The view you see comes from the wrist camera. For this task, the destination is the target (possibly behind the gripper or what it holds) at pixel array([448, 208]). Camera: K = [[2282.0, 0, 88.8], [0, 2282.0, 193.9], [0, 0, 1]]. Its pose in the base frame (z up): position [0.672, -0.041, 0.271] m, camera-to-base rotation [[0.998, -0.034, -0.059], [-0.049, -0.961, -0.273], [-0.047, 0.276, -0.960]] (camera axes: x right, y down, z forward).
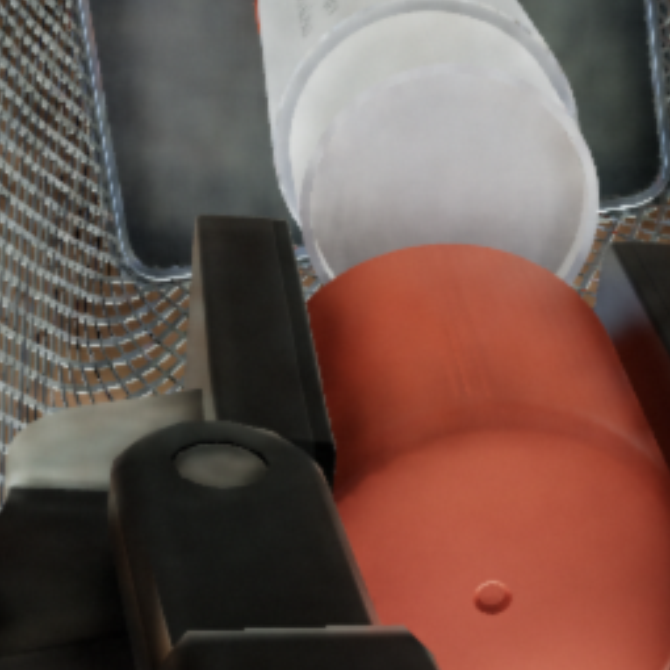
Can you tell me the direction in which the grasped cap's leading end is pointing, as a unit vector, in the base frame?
[-0.03, 0.10, -0.99]
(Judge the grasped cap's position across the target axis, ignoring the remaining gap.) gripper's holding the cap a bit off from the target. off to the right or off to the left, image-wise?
to the left
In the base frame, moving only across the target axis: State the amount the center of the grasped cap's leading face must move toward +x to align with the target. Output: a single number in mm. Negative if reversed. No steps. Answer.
2
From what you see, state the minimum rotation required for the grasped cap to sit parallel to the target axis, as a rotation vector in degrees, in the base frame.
[-6, -2, 0]
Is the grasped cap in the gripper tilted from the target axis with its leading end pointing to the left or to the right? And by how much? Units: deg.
0°
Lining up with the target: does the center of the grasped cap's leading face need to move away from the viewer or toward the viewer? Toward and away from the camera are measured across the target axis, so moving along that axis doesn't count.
Toward
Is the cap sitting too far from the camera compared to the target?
Yes
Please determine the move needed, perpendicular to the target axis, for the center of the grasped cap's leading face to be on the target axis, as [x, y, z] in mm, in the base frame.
[2.2, 11.3, 0.0]
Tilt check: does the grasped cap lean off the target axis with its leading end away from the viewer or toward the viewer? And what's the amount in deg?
Toward, 6°
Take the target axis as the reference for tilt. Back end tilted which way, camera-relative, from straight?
Away from the camera.
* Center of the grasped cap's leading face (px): (438, 410)
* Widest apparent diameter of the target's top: 301 px
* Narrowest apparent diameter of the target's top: 282 px
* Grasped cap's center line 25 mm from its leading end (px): (490, 591)
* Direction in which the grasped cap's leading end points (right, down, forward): [0.01, -0.37, 0.93]
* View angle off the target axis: 17°
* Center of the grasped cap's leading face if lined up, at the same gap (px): (468, 261)
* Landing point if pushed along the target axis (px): (421, 347)
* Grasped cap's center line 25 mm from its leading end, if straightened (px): (478, 557)
